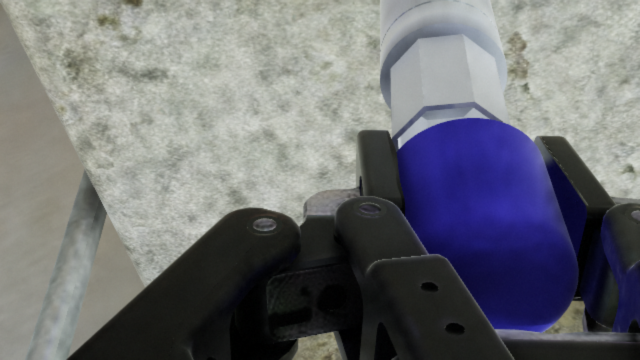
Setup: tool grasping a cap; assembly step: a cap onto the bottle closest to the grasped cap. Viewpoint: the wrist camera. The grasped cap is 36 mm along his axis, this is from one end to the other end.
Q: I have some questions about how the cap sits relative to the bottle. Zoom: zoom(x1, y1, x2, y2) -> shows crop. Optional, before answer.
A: zoom(300, 20, 640, 360)
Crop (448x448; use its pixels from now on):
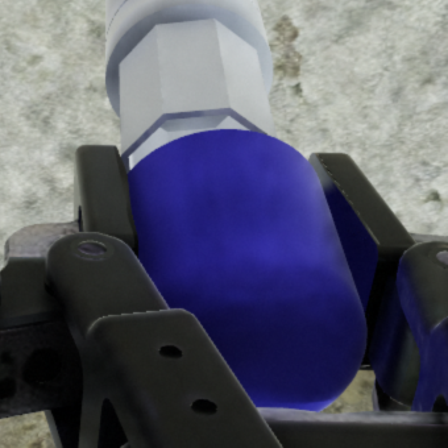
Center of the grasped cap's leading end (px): [215, 215]
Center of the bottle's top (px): [199, 174]
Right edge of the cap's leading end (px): [323, 198]
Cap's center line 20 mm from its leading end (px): [233, 298]
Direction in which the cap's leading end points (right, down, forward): [0.02, -0.64, 0.77]
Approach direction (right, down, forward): [0.06, -0.64, 0.77]
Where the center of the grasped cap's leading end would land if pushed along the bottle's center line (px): [207, 161]
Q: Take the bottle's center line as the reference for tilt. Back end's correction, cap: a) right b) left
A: b
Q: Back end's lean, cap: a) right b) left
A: a
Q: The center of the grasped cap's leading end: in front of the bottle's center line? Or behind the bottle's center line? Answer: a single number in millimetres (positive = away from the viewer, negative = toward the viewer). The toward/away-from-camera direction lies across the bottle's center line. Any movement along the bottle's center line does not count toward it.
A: -3
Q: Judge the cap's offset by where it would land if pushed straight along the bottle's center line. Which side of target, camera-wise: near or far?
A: Near.
